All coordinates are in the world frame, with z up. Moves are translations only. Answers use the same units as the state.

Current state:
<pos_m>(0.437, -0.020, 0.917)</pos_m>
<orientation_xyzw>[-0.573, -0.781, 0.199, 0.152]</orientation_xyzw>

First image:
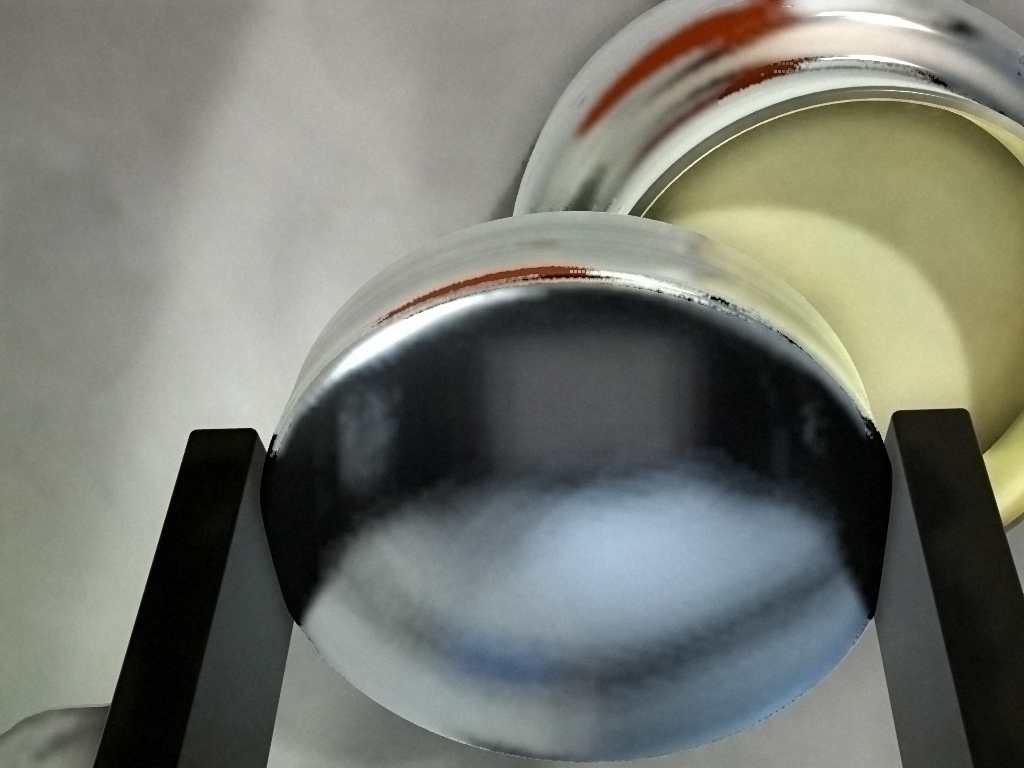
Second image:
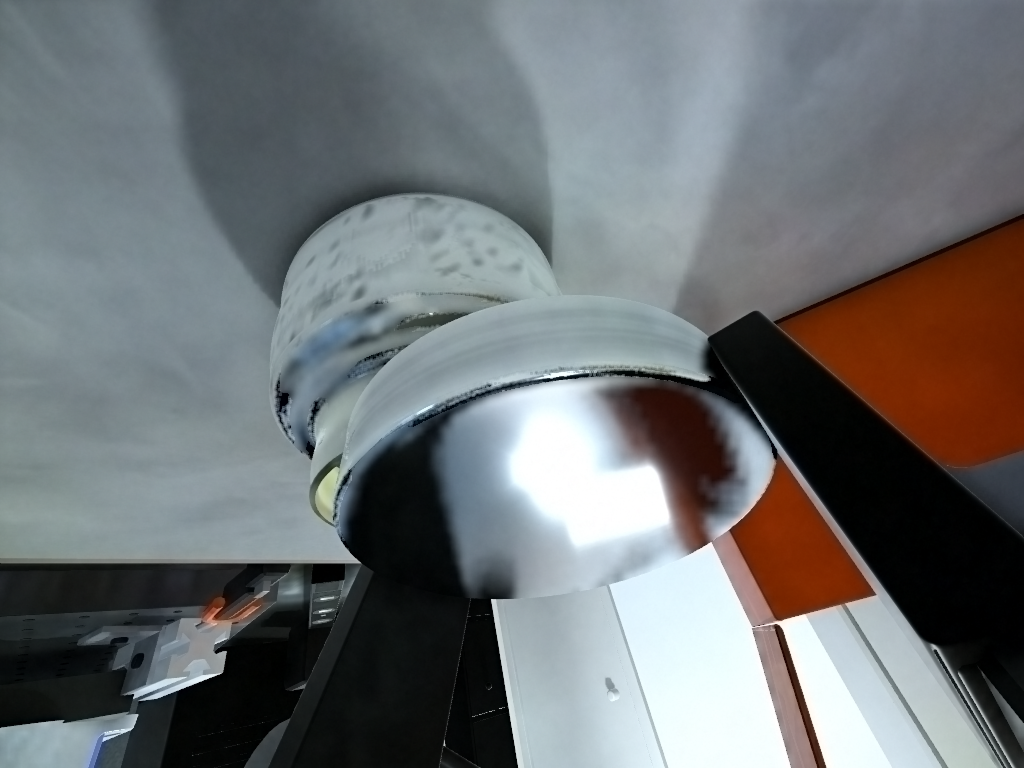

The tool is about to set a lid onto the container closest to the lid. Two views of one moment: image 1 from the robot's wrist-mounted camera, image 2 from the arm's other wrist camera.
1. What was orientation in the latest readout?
[-0.573, -0.781, 0.199, 0.152]

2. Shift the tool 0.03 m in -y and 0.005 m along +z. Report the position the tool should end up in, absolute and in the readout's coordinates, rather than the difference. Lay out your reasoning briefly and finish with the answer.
Now at (0.437, -0.020, 0.917)
Move by (0.000, -0.030, 0.005)
x: 0.437 + 0.000 = 0.437
y: -0.020 - 0.030 = -0.050
z: 0.917 + 0.005 = 0.922
Answer: (0.437, -0.050, 0.922)
